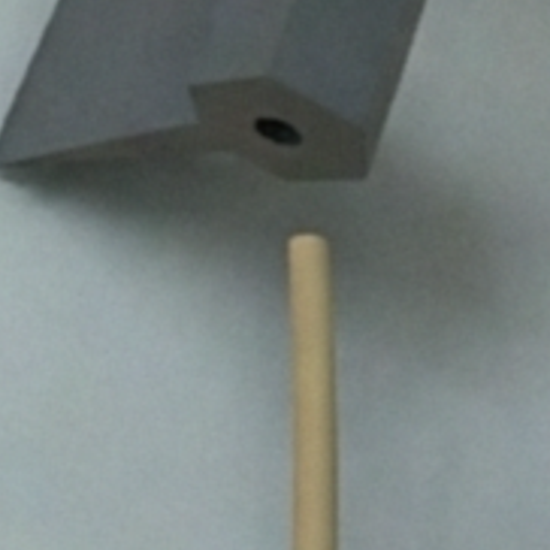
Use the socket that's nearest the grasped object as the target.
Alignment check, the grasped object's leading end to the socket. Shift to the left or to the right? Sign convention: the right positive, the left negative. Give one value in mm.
-7.0

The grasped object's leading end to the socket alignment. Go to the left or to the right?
left

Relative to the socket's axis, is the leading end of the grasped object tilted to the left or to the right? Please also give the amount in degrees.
19° left

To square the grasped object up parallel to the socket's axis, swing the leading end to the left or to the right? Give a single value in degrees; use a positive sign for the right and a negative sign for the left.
19

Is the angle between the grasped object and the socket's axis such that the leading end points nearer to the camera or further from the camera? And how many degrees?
4° further

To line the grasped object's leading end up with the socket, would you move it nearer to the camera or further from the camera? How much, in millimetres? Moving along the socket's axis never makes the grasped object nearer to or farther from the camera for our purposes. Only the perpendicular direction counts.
5.7 mm nearer

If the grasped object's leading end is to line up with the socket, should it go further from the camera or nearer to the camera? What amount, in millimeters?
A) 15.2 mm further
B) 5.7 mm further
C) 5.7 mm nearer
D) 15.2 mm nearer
C
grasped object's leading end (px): x=308, y=244
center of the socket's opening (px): x=277, y=131
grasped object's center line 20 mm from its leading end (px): x=314, y=410
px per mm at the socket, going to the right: 9.8
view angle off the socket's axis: 58°
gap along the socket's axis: 9.2 mm
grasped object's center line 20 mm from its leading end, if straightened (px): x=251, y=397
